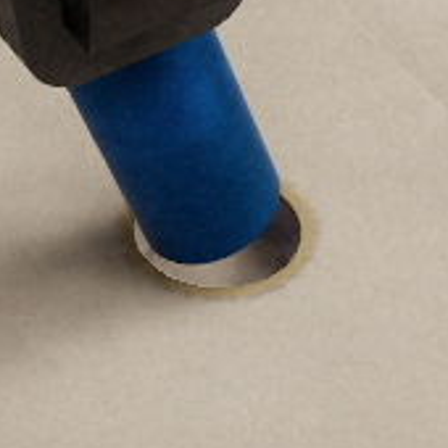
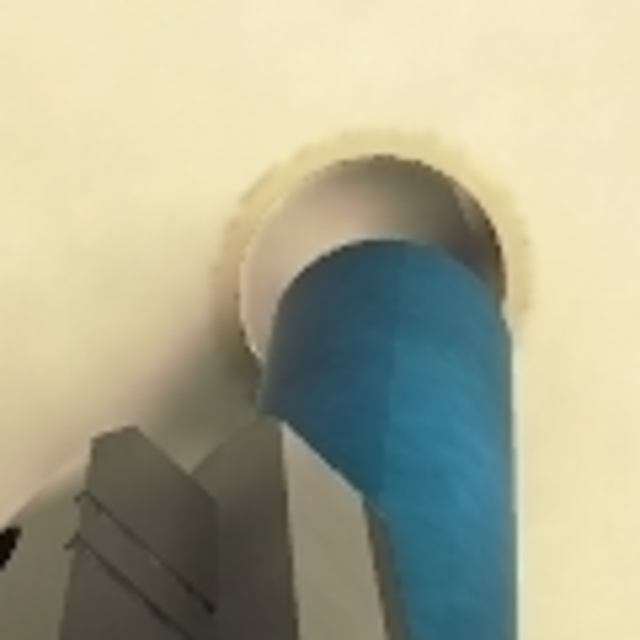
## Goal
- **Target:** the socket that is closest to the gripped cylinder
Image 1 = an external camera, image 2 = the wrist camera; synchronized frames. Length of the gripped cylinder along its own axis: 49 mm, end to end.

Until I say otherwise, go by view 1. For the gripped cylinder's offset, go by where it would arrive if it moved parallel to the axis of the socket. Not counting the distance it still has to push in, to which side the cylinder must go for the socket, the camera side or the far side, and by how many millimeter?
To the far side, 2.3 mm.

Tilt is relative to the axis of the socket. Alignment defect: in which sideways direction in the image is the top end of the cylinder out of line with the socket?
Left

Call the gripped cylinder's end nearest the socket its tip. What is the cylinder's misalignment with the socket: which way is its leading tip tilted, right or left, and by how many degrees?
Right, 19 degrees

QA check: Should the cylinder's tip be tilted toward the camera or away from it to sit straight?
The tip should be tilted 6° toward the camera.

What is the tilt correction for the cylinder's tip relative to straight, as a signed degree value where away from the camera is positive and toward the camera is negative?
-6°
